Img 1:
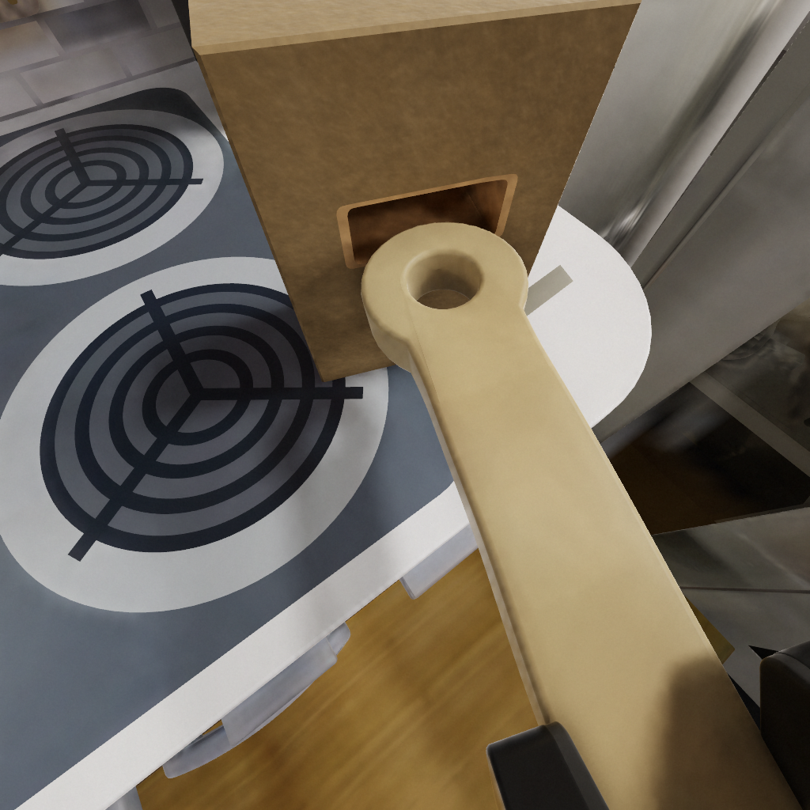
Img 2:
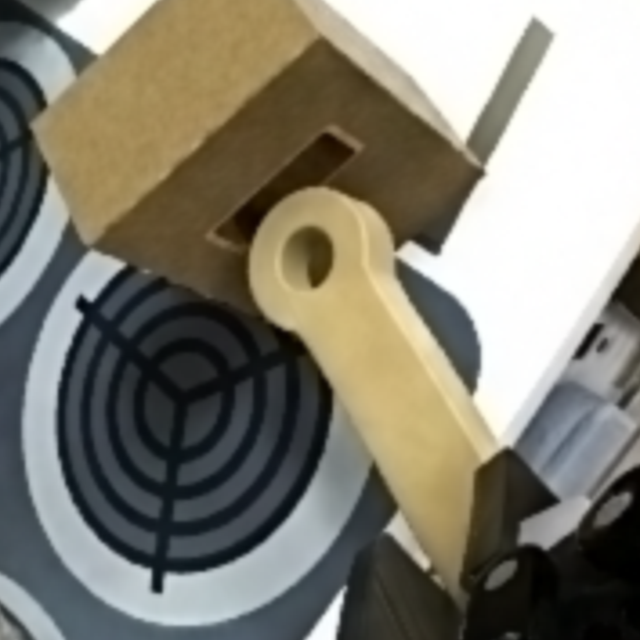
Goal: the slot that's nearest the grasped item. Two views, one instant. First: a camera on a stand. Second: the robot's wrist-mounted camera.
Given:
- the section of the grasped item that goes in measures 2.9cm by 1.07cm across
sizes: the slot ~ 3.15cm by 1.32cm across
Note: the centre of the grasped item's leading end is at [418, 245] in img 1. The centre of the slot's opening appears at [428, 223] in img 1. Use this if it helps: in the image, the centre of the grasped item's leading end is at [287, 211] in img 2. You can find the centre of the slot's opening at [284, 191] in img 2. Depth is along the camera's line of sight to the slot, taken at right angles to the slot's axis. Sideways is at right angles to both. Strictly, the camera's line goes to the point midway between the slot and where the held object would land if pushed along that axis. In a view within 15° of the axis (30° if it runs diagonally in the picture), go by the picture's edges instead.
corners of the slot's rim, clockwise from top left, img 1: [346, 206], [510, 177], [494, 237], [354, 265]
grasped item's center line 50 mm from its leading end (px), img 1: [520, 477]
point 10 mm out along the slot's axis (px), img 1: [444, 258]
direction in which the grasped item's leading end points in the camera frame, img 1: [-0.27, -0.85, 0.44]
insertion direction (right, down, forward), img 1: [-0.28, -0.86, 0.42]
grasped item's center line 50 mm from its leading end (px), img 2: [404, 405]
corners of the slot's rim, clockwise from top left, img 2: [210, 231], [325, 129], [358, 152], [246, 249]
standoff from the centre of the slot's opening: 2.1 mm
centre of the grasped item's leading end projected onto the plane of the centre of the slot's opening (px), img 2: [283, 204]
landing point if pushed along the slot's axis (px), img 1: [415, 238]
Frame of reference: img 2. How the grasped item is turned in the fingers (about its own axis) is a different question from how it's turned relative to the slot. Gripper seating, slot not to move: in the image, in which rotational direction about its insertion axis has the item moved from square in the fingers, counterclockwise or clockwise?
Counterclockwise
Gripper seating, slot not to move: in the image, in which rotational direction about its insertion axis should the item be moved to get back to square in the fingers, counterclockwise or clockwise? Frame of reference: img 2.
Clockwise
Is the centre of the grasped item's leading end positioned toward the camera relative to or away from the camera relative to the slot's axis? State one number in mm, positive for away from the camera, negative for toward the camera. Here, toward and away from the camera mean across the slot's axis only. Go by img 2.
3.5
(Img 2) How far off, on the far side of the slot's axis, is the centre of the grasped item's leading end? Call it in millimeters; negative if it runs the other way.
3.5
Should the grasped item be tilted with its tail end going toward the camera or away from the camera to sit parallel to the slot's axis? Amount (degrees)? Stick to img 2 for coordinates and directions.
away, 1°
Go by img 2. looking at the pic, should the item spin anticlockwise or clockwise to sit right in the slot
clockwise
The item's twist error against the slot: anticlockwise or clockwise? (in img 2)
The twist error is anticlockwise.
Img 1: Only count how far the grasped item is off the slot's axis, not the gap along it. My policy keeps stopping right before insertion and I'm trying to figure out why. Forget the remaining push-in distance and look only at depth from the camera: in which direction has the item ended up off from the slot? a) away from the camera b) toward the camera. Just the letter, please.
a
